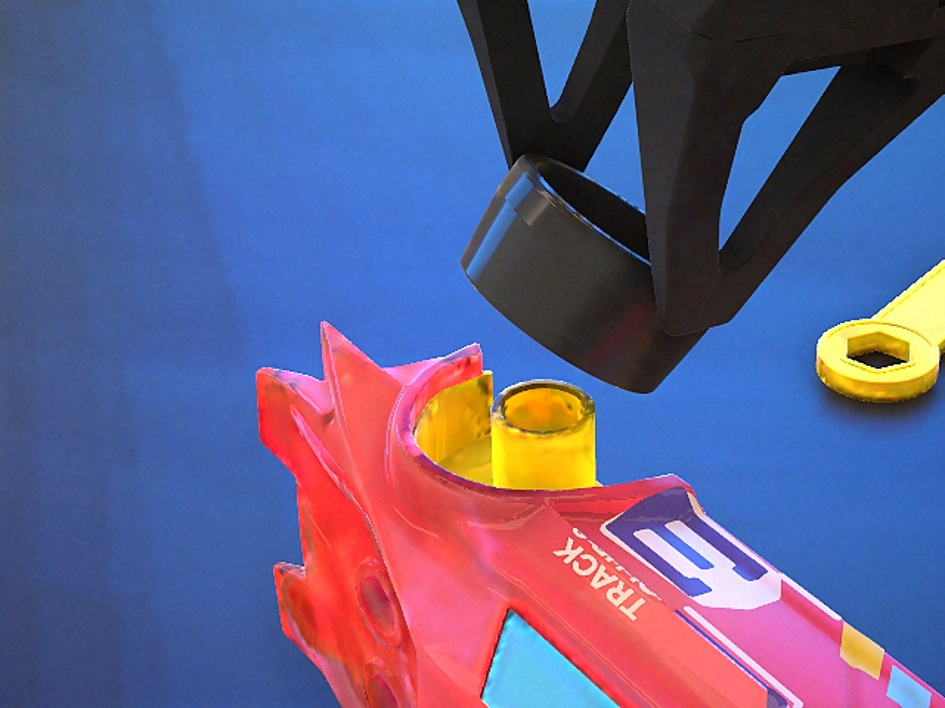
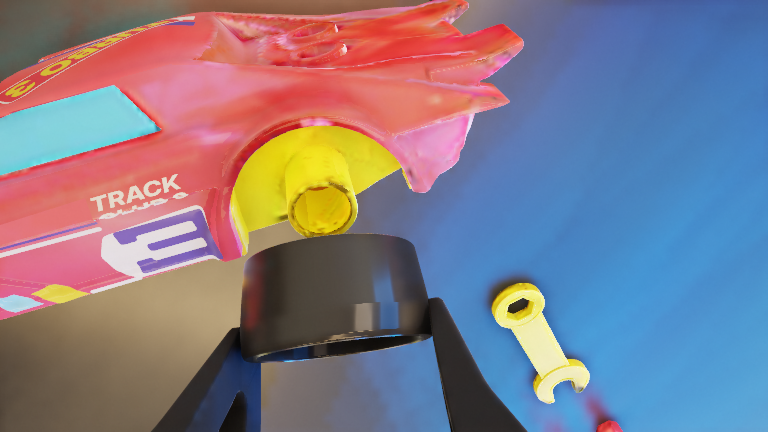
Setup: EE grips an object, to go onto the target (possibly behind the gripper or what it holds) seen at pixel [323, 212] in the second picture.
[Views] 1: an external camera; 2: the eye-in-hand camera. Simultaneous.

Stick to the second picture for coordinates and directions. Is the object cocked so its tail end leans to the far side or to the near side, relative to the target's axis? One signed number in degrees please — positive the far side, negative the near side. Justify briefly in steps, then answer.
If it were straight, the object would be seen about 38° from end-on
It's seen about 75° from end-on
Its tail end leans 75 - 38 = 37° to the far side, so its leading end points to the near side
=> 37
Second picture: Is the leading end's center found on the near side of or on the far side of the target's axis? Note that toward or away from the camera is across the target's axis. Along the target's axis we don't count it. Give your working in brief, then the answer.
The second picture: leading end at [331, 259], target at [323, 212]
The first picture: leading end at [557, 323], target at [542, 406]
Let g be the gap along the axis, d the offset away from the second picture's camera, and s the offset to the right in the second picture
s ≈ -0.1 mm
In the second picture it looks 12.5 mm out along the axis: 0.54 g + 0.84 d = 12.5
In the first picture it looks 15.6 mm out along the axis: 0.83 g + 0.25 d + 0.49 s = 15.6
Solving: g = 17.8 mm, d = 3.4 mm
=> Far side
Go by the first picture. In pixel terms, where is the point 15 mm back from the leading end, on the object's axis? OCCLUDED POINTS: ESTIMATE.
[602, 258]
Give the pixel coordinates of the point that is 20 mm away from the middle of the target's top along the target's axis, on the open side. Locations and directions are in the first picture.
[541, 317]
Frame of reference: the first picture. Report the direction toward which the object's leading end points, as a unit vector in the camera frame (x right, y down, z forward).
[-0.55, 0.80, 0.26]
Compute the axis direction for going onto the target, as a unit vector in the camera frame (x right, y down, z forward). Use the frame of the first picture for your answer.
[0.03, 0.85, 0.53]
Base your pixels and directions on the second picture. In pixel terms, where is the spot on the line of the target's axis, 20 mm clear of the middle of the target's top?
[330, 254]
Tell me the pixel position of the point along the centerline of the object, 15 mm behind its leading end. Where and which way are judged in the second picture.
[337, 317]
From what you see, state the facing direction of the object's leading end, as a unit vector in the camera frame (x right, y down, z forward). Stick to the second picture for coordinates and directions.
[-0.13, -0.94, 0.32]
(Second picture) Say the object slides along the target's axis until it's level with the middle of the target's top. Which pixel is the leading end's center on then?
[324, 222]
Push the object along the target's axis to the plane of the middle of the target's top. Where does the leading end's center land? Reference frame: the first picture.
[559, 402]
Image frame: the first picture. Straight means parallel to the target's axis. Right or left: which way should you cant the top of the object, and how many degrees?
Left, 35 degrees
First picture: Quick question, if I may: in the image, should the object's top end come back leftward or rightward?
It should come back 35° leftward.
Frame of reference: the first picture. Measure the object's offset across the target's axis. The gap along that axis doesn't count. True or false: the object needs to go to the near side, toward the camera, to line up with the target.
True
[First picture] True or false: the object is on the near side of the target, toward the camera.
False
